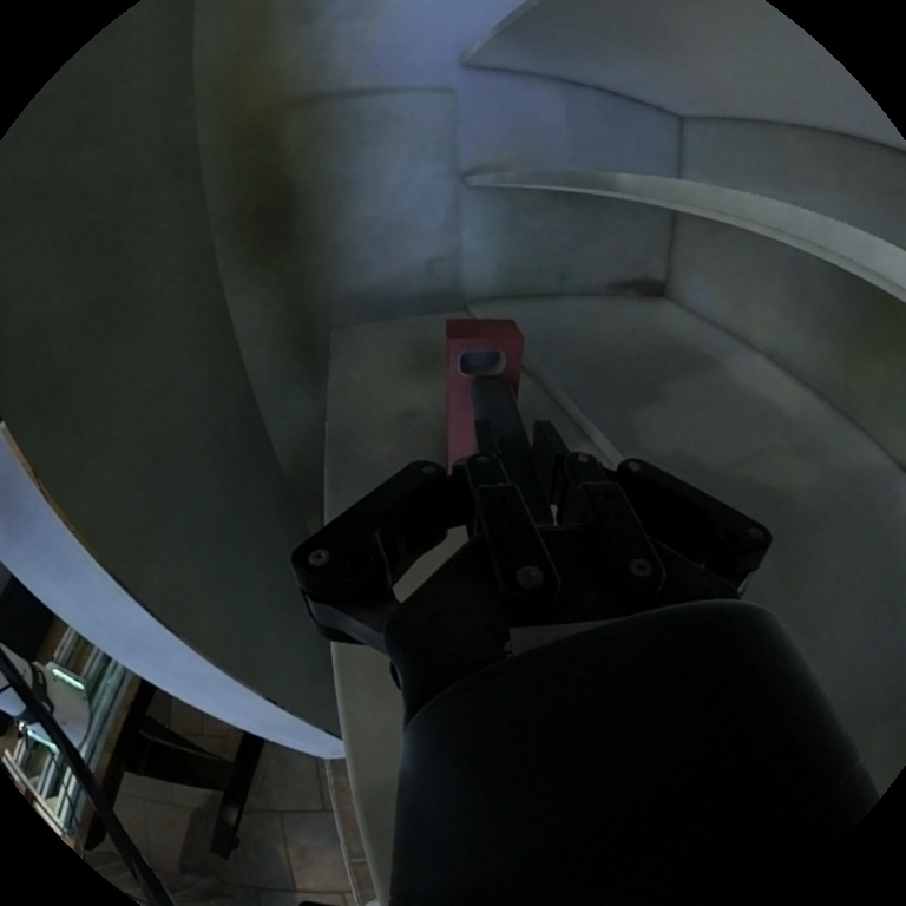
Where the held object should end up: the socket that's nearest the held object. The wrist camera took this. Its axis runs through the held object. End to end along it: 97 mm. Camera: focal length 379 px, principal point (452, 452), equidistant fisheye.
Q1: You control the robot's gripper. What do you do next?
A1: Tilt the held object's tail end 10° toward the camera, pivoting on its leading end. Move the held object 14.1 mm toward the camera. Then slide it straight in.
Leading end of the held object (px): (488, 386)
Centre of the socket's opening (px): (481, 362)
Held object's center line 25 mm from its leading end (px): (497, 416)
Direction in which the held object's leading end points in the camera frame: [-0.11, -0.75, 0.65]
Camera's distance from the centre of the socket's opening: 21.3 cm
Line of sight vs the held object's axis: 41°
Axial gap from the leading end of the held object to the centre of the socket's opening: 2.6 mm
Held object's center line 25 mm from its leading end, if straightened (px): (495, 409)
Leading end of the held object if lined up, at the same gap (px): (482, 364)
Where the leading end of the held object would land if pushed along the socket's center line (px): (487, 383)
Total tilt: 10°
